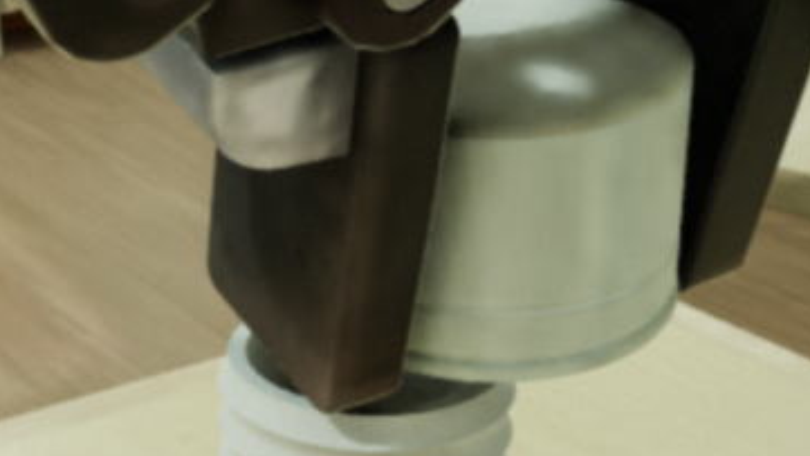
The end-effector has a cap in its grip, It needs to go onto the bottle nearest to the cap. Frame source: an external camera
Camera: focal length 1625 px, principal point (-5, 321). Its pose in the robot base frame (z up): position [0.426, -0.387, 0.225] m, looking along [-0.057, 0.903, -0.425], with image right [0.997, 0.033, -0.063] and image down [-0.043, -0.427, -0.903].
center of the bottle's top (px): (365, 350)
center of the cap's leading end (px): (485, 286)
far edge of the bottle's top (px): (372, 293)
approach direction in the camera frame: [0.06, 0.90, 0.42]
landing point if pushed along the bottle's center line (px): (482, 335)
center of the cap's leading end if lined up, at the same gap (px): (367, 301)

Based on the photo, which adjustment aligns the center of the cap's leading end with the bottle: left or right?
left

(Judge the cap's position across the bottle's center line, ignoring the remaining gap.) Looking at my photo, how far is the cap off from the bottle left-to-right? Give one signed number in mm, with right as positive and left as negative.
+10.3 mm

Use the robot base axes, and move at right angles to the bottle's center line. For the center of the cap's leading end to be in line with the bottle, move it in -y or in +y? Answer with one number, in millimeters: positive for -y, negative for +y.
2.0

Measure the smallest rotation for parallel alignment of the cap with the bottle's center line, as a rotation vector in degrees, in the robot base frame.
[-6, 3, 0]

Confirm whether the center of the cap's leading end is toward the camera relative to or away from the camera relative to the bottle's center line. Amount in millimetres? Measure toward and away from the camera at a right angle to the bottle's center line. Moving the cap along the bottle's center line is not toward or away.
4.4 mm away

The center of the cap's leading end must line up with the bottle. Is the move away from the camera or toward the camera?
toward

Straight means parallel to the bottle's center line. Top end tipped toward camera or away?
toward

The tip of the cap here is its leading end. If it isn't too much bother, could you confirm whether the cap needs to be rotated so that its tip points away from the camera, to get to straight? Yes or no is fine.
No

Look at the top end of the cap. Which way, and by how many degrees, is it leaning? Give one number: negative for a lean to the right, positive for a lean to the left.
+1.6°

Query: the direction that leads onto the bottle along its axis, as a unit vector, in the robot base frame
[0.00, 0.00, -1.00]

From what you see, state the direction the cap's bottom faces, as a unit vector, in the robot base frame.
[0.05, 0.10, -0.99]
